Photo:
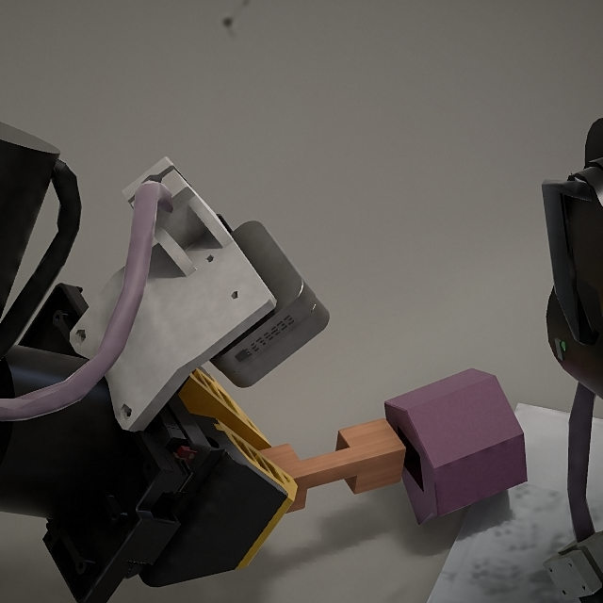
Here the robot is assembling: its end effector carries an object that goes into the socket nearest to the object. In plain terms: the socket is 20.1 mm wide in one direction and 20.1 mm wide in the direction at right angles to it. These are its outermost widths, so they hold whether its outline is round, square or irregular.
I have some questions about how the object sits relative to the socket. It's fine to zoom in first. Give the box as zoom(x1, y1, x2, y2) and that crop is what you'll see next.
zoom(270, 380, 440, 550)
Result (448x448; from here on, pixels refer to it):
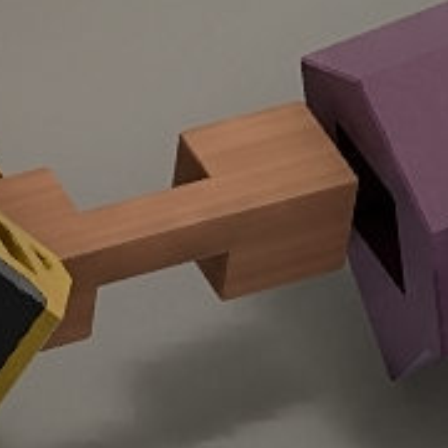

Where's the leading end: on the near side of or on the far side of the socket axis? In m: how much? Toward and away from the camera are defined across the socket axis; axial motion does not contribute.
0.0019 m to the far side

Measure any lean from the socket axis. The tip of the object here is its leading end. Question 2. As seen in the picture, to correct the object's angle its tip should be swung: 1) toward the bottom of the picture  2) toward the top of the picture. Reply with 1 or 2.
2

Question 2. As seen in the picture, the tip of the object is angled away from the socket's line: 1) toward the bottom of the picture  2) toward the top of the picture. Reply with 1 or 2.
1

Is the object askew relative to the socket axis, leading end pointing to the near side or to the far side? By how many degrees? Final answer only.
9 degrees to the far side

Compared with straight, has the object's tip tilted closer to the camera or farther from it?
Farther from the camera.
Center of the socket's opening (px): [370, 207]
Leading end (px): [324, 183]
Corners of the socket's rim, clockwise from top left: [334, 117], [394, 198], [405, 298], [346, 216]
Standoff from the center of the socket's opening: 0.0046 m
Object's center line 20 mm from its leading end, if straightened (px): [201, 231]
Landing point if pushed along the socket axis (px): [352, 172]
